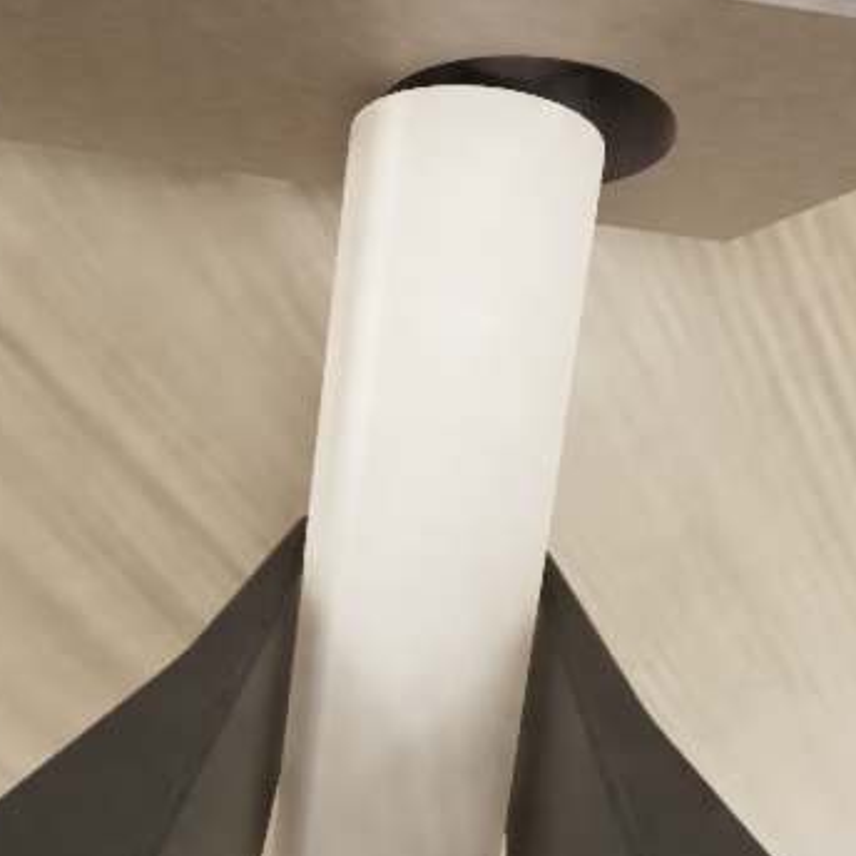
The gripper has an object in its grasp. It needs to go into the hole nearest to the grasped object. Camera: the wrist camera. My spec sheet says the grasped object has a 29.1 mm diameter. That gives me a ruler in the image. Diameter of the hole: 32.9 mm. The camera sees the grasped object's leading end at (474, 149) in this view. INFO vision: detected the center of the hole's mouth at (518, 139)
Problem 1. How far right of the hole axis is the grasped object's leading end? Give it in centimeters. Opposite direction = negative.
-0.5

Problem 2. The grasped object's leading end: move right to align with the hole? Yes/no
yes

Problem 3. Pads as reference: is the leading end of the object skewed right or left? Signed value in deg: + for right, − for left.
0

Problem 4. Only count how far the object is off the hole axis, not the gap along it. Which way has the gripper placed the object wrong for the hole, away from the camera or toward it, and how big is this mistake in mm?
Away from the camera, 2 mm.

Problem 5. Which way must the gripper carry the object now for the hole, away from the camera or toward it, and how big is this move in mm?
Toward the camera, 2 mm.

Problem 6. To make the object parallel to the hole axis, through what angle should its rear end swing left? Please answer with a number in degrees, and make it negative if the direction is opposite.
0

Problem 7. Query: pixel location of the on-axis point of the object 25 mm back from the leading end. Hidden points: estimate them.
(447, 362)

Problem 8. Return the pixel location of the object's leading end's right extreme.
(601, 159)

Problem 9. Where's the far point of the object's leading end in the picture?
(472, 191)

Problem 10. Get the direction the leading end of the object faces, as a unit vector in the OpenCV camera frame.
[0.12, -0.99, -0.09]

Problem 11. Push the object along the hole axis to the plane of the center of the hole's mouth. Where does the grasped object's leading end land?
(476, 141)

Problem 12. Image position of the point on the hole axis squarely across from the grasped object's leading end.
(517, 147)
